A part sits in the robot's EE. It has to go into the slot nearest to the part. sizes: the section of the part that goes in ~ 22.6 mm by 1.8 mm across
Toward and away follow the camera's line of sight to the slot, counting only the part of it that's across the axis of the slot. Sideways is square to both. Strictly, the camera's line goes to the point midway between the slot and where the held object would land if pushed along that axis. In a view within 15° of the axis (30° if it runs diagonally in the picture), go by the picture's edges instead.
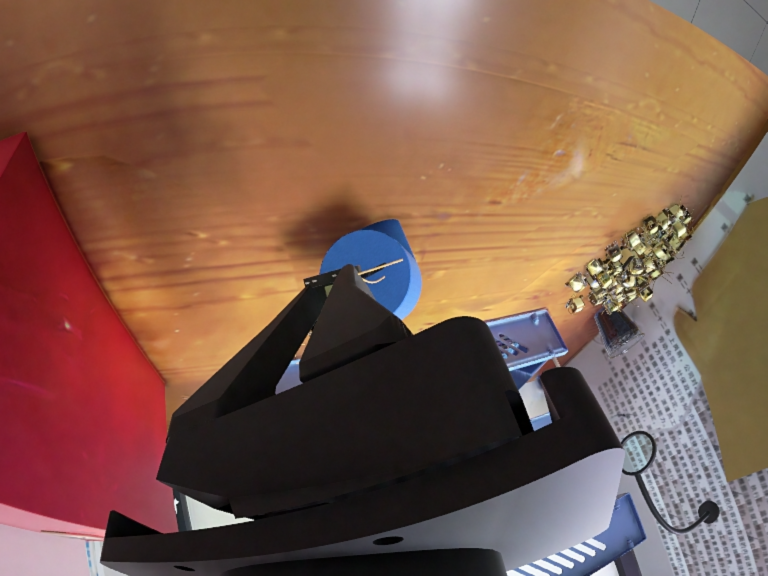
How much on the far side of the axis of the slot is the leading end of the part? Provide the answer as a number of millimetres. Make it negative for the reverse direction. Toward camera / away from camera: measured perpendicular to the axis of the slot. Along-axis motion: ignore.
-9

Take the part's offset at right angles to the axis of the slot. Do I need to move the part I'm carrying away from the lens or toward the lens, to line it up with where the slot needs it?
I need to move it away from the lens.

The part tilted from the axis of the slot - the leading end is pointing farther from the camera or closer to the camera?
farther

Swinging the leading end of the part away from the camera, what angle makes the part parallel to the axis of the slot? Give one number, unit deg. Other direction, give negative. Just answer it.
-9.4

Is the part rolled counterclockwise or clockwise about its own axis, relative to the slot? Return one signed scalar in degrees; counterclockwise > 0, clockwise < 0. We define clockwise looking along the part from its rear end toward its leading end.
-12.1

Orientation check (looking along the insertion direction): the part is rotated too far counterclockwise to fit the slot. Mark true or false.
False
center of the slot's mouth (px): (363, 276)
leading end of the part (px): (362, 282)
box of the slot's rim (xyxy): [343, 265, 382, 286]
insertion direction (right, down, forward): [0.26, 0.11, 0.96]
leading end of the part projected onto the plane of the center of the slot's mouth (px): (375, 288)
